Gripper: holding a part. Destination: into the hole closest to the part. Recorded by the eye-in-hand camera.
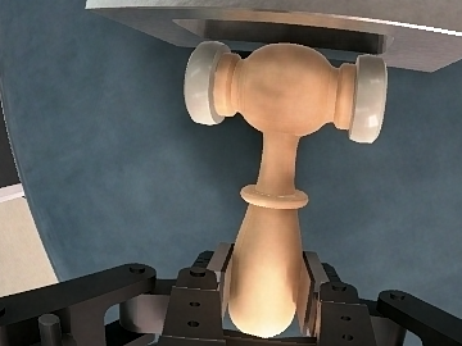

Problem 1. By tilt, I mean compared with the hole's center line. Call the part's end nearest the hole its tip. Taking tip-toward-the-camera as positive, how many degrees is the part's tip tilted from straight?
-2.7 degrees
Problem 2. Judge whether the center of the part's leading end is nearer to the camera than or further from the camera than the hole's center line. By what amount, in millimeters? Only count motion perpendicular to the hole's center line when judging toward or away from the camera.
Unclear from this view: somewhere between 9.0 mm further and 19.0 mm further. I'd look again from closer, or from another side.
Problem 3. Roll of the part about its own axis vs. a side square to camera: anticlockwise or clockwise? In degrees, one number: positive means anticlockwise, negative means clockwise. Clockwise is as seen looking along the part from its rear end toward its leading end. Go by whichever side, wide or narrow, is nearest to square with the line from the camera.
7.2
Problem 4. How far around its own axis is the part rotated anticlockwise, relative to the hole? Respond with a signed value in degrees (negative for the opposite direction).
-1.2
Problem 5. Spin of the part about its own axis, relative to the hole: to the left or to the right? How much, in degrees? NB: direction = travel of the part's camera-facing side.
1.2° right
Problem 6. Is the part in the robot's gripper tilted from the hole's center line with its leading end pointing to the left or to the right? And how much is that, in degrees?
0.4° left
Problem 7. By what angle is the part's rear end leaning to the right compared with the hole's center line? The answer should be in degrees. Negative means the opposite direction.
0.4
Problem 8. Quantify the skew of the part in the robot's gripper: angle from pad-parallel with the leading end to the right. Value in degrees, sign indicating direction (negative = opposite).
-0.4
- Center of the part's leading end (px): (291, 44)
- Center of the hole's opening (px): (283, 35)
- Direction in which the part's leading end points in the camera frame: [0.11, -0.99, -0.01]
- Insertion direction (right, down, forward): [0.12, -0.99, -0.06]
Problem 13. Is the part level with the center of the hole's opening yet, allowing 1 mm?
Yes
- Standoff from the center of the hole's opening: 0.6 mm
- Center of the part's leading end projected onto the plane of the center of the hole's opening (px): (291, 43)
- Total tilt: 2.7°
